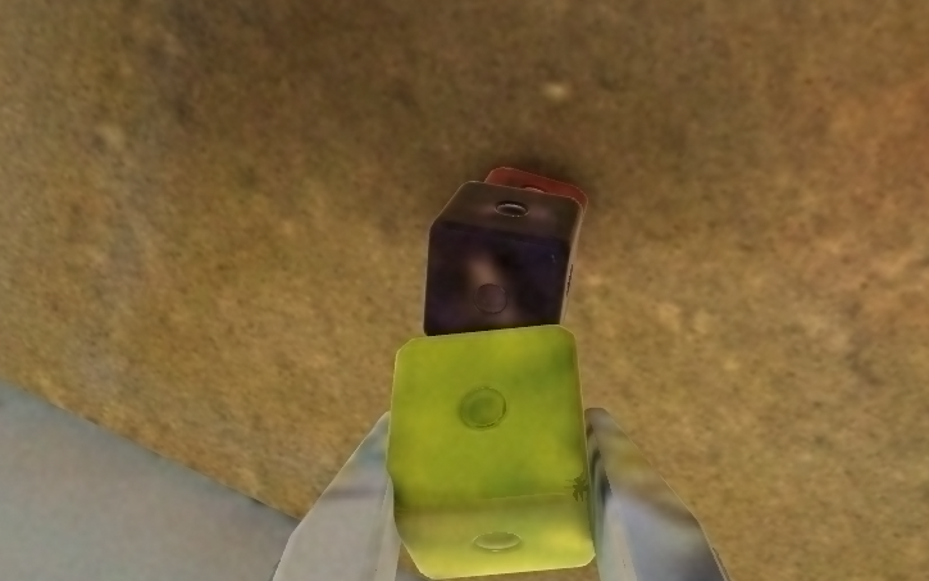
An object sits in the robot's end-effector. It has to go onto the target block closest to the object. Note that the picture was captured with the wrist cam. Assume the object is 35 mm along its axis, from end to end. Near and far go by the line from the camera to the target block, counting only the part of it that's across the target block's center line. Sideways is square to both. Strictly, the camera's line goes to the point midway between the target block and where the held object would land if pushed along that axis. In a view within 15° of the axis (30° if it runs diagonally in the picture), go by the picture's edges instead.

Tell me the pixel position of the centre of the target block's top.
(490, 299)
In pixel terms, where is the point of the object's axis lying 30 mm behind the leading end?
(497, 513)
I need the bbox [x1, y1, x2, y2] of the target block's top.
[421, 226, 566, 368]
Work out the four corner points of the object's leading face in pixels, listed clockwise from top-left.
(396, 334), (571, 317), (581, 407), (431, 421)
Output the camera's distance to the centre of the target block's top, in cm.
19.4 cm
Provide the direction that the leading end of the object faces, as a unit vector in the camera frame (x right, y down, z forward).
[-0.05, -0.72, 0.70]
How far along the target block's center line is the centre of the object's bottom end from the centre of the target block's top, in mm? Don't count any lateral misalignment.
31 mm
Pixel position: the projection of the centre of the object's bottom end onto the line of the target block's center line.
(457, 369)
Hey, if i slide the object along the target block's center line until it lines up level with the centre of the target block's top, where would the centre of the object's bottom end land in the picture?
(523, 302)
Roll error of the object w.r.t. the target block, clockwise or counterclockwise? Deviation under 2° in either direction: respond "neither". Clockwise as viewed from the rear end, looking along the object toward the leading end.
Counterclockwise
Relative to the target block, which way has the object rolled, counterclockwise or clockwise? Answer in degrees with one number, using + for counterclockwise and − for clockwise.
11
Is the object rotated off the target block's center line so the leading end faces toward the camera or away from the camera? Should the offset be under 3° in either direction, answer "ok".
Toward
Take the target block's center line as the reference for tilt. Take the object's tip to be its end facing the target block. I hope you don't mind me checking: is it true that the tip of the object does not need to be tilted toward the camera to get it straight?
Yes
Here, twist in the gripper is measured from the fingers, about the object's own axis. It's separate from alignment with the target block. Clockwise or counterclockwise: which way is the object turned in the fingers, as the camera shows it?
counterclockwise
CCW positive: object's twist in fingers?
+9°
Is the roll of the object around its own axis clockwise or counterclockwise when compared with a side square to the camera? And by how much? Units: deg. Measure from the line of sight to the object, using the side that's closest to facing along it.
Counterclockwise, 8°
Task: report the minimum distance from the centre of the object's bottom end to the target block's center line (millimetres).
8 mm
